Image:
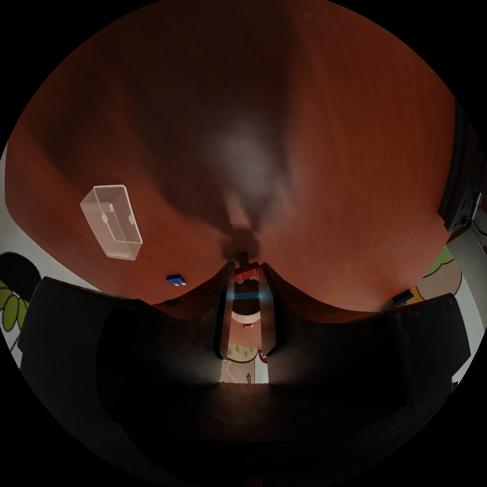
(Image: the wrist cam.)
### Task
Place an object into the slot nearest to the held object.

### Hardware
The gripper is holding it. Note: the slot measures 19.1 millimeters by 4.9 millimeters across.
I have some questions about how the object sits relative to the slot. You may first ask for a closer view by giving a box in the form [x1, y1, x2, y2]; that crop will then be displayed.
[180, 240, 280, 340]
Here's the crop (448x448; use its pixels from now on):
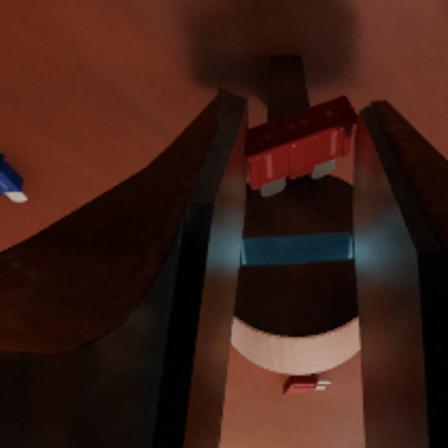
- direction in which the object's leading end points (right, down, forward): [0.01, 0.66, 0.75]
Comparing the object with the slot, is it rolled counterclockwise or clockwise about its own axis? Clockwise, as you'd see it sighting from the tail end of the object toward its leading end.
counterclockwise
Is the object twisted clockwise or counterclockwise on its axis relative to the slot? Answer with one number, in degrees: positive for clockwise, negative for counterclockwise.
-20
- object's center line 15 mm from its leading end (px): [297, 140]
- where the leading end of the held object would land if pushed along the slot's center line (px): [297, 184]
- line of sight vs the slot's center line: 25°
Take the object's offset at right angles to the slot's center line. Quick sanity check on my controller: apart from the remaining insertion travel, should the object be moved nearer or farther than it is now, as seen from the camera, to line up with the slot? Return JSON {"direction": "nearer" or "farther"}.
{"direction": "nearer"}
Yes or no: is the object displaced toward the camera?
No
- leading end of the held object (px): [297, 184]
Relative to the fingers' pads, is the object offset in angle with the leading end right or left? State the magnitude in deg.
right, 3°
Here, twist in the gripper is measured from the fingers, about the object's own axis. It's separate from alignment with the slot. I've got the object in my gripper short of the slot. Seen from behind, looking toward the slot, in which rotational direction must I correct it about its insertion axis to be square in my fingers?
Clockwise
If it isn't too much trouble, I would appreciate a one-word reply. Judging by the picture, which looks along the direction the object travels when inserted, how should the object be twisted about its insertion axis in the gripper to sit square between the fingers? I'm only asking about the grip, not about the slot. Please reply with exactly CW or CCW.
CW
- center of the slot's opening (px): [296, 249]
